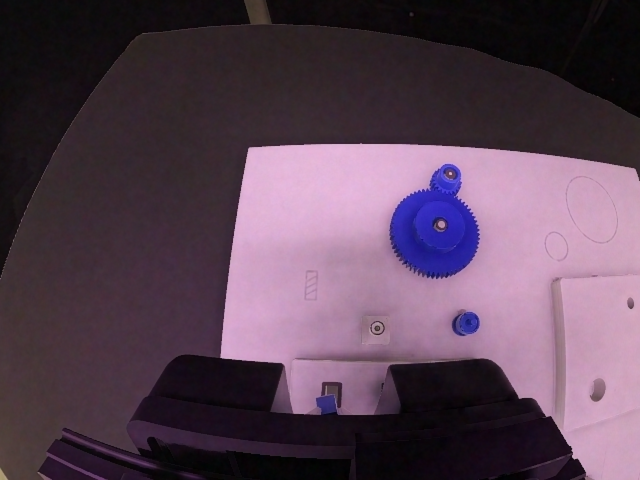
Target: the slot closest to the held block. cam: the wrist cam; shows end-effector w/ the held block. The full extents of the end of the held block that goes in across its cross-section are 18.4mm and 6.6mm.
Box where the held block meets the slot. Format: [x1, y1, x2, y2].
[290, 360, 390, 460]
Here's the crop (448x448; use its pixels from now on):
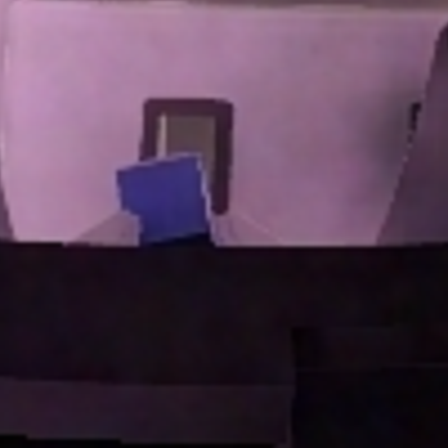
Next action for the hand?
Tilt the held block's back end 5° left and 3° up in the image, pivoting on its leading end. Turn it 14° clockwise, as seen from its back end. Move the held block 2.6 mm up in the image. Then push it straight in.
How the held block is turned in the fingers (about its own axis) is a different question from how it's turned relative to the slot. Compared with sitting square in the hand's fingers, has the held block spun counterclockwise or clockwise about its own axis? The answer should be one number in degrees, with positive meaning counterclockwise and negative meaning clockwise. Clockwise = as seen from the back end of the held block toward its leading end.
13
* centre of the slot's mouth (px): (184, 185)
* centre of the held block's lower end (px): (175, 228)
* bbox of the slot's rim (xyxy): [152, 114, 216, 256]
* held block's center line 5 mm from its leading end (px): (175, 237)
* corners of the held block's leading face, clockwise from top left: (132, 163), (186, 152), (217, 291), (163, 302)
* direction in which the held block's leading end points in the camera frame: [0.02, 0.30, 0.95]
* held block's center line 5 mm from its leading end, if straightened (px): (171, 235)
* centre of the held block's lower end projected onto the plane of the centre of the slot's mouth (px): (185, 204)
